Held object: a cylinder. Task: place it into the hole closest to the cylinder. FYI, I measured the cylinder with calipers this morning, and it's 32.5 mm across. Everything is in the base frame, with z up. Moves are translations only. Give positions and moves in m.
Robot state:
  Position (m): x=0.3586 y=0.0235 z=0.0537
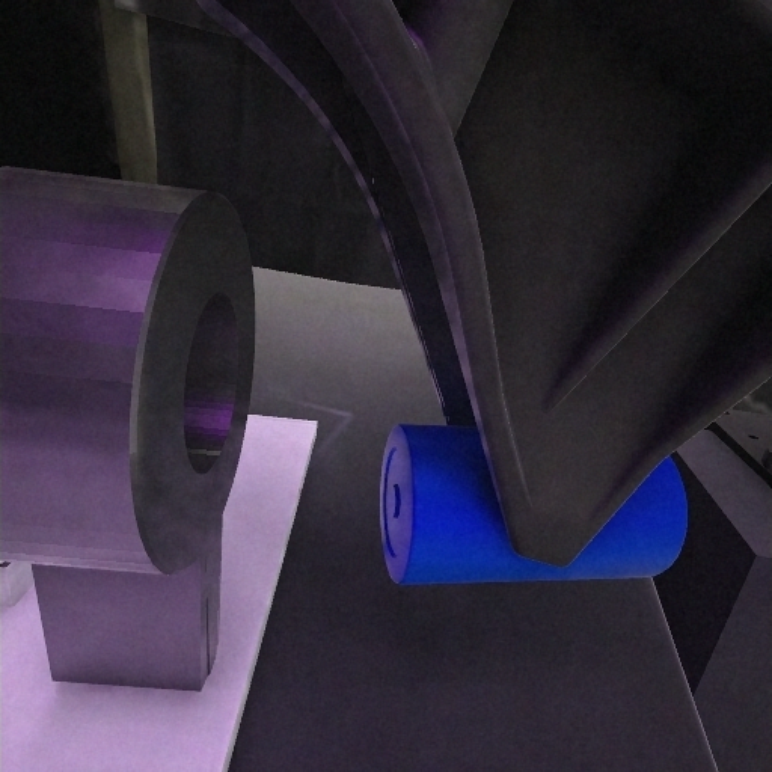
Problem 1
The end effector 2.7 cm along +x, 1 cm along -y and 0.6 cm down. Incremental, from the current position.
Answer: x=0.0270 y=-0.0100 z=-0.0060
